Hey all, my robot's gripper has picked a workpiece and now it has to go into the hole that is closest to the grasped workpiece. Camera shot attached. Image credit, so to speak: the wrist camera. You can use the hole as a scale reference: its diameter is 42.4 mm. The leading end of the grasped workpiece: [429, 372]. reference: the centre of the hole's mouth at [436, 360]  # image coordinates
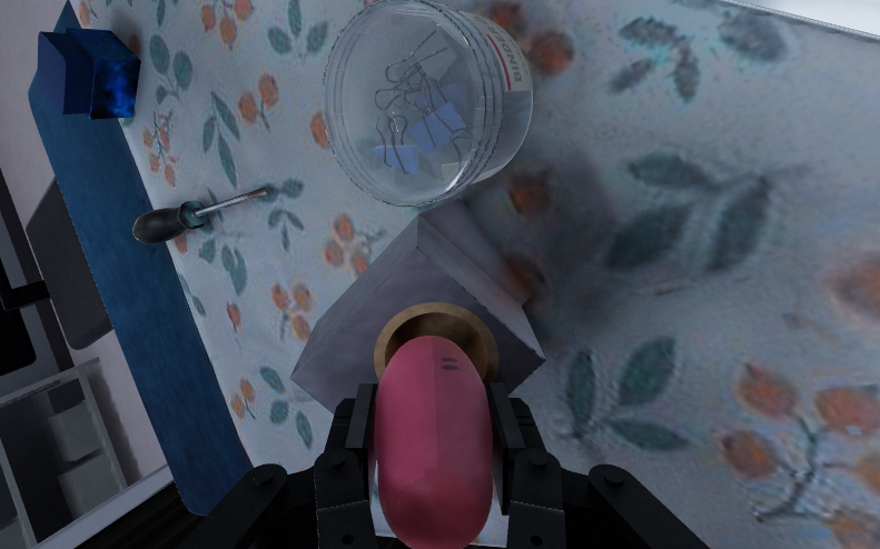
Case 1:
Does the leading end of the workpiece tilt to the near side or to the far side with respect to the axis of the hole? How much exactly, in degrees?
0.3° to the near side

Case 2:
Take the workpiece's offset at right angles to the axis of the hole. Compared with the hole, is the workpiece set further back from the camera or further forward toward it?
Further back

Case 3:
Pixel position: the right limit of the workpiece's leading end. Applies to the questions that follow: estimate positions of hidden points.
[471, 371]

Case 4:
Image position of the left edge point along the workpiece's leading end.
[388, 373]

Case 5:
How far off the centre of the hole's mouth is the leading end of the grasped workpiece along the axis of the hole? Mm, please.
2 mm

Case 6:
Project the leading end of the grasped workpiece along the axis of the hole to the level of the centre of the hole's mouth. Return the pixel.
[429, 370]

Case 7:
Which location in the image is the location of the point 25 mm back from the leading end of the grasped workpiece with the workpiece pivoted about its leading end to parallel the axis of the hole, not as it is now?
[430, 410]

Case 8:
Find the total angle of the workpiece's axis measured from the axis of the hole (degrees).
0.9
